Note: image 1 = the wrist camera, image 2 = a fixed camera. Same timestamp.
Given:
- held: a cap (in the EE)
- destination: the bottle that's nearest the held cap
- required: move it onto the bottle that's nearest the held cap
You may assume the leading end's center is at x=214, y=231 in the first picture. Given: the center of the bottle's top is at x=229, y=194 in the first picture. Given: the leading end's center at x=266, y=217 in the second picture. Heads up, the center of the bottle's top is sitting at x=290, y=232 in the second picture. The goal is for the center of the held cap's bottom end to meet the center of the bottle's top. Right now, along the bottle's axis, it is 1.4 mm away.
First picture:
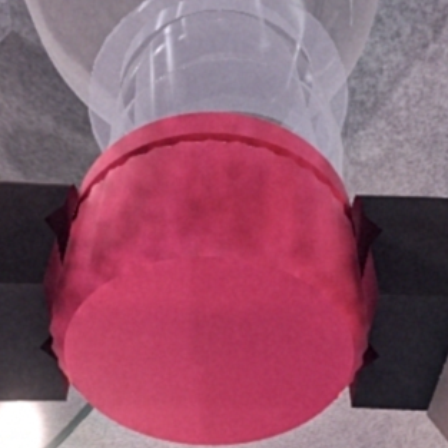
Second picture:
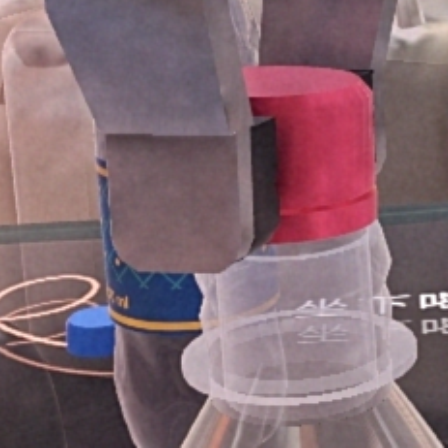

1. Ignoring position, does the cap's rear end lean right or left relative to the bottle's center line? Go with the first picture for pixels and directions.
Left
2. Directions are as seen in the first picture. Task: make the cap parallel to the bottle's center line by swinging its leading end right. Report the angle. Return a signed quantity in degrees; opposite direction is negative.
-4
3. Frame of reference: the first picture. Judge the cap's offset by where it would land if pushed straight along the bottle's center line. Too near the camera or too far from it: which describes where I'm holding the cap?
Too far from it.
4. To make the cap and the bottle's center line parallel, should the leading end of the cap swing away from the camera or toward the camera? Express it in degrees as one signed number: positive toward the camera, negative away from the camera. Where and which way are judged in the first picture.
+2
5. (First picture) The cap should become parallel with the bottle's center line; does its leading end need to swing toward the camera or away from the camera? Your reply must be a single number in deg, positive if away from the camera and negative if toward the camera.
-2
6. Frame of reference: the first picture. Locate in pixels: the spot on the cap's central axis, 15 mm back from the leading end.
x=211, y=329
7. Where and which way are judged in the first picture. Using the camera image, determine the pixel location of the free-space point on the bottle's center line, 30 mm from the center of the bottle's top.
x=254, y=422
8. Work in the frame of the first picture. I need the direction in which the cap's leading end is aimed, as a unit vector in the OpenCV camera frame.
[-0.02, -0.67, 0.74]
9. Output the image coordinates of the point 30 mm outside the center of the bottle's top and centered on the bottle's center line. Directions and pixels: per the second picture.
x=275, y=19
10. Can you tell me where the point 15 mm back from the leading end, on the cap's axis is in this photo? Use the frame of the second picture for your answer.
x=264, y=111
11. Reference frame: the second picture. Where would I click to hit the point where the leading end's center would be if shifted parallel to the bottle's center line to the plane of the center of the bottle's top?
x=267, y=227
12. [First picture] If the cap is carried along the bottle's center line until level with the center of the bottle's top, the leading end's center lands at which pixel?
x=214, y=223
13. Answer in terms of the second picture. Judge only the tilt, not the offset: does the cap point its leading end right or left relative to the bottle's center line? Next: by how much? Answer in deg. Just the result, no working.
Left, 3°
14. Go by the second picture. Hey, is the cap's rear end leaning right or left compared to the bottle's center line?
Right
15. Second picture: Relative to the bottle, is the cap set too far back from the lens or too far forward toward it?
Too far back from the lens, 3 mm.
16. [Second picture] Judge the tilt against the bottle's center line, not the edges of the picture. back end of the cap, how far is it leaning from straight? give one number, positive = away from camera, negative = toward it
+4°
